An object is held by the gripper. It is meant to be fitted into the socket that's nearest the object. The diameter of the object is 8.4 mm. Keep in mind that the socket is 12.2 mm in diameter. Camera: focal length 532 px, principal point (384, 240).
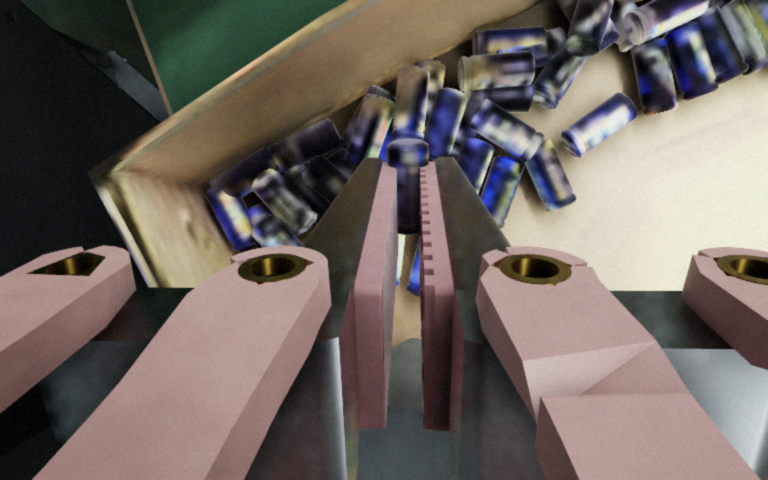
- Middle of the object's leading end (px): (409, 229)
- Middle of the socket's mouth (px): (447, 388)
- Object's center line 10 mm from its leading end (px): (408, 183)
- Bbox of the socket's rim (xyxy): [417, 378, 477, 398]
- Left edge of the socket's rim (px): (417, 387)
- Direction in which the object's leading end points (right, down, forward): [0.04, 0.92, 0.38]
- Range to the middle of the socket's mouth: 11.3 cm
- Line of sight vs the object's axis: 69°

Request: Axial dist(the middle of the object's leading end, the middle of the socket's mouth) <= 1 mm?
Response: No
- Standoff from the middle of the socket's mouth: 32.3 mm
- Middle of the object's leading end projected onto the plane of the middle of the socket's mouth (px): (411, 380)

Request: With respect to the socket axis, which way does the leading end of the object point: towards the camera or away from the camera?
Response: Away

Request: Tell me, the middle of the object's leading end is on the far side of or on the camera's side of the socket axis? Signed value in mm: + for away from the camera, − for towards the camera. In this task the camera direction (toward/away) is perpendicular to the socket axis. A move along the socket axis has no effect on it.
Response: 4.5

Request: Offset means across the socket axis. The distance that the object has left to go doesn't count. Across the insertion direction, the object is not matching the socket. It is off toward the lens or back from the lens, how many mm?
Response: Back from the lens, 4.5 mm.
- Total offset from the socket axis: 8.6 mm
